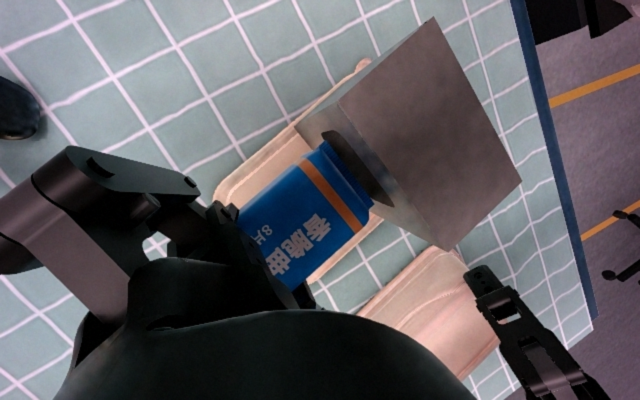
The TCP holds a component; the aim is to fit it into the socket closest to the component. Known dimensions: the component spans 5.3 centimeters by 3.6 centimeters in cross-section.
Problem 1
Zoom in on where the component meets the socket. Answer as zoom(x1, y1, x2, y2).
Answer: zoom(230, 70, 470, 310)
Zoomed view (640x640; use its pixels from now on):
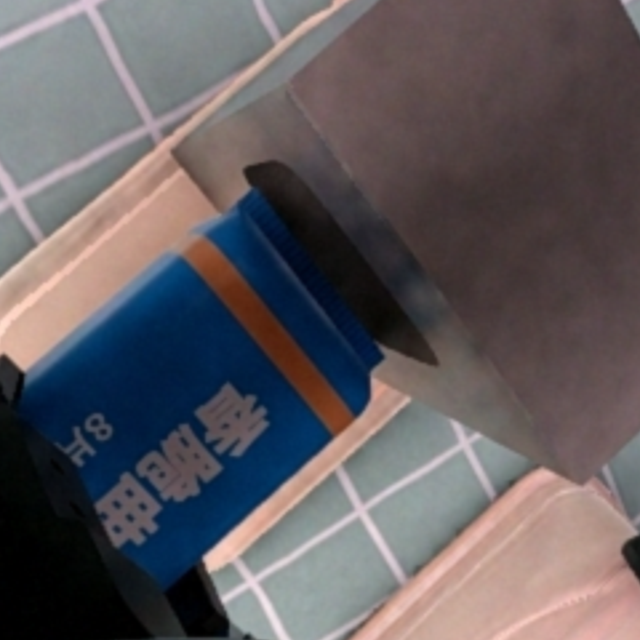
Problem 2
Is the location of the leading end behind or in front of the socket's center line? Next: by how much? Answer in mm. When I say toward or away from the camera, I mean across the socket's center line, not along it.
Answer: Can't tell exactly from this view: probably between 3.0 mm in front and 8.0 mm behind. I'd look again from closer, or from another side.
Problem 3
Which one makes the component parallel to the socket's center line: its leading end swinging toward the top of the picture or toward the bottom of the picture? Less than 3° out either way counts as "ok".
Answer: ok
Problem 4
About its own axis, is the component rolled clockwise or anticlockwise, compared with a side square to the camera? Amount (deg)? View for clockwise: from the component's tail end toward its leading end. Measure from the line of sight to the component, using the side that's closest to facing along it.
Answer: Clockwise, 16°
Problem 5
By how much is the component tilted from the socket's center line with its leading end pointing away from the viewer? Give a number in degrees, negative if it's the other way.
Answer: 0
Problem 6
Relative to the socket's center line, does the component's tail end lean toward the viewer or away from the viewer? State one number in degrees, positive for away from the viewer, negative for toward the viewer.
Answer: 0
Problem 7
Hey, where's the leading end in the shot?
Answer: (323, 275)
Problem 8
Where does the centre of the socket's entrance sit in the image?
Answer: (336, 265)
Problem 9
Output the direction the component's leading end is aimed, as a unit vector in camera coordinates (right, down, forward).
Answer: [0.75, -0.66, 0.07]
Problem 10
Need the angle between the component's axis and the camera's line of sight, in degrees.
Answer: 77°
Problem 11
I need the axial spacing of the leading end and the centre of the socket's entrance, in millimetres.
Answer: 3.2 mm
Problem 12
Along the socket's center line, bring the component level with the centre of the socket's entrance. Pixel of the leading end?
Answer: (333, 266)
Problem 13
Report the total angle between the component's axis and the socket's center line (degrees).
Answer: 1°
